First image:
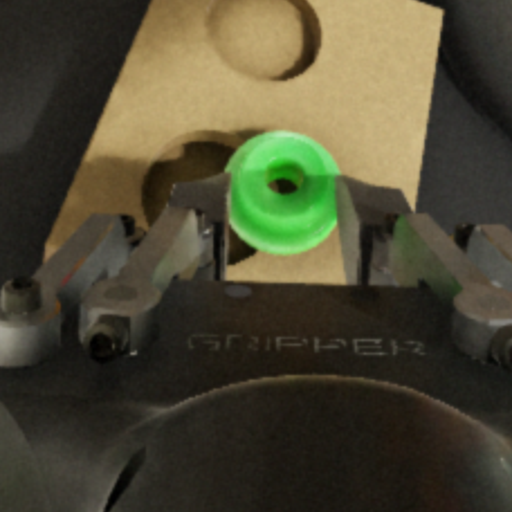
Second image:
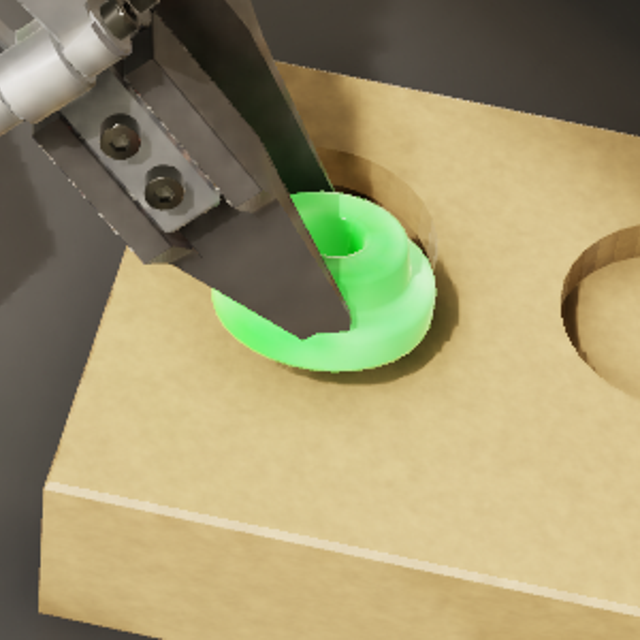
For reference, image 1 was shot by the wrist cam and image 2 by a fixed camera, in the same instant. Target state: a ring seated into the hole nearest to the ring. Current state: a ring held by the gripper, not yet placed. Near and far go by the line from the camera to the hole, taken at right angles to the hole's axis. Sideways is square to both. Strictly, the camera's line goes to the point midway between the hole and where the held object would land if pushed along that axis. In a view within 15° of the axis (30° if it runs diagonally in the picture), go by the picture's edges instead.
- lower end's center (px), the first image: (281, 195)
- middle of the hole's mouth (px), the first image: (211, 195)
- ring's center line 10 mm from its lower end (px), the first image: (283, 179)
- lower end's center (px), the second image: (321, 305)
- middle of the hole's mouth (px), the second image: (313, 237)
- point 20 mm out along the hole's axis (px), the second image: (324, 146)
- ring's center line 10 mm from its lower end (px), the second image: (329, 250)
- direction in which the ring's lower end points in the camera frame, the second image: [-0.14, 0.83, 0.54]
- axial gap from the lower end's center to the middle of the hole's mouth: 5.4 mm
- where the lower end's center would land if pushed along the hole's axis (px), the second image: (318, 329)
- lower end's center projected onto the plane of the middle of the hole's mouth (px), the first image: (277, 202)
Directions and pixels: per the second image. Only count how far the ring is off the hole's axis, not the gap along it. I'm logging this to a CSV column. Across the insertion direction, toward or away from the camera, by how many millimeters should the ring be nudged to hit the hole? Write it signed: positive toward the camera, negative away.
-18.5
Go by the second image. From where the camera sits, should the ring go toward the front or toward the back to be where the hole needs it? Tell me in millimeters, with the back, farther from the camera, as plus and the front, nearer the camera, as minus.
+18.5 mm
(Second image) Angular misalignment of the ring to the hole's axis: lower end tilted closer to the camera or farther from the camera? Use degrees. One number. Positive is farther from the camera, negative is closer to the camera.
-12
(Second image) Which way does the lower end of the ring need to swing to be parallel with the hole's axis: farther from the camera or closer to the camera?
farther
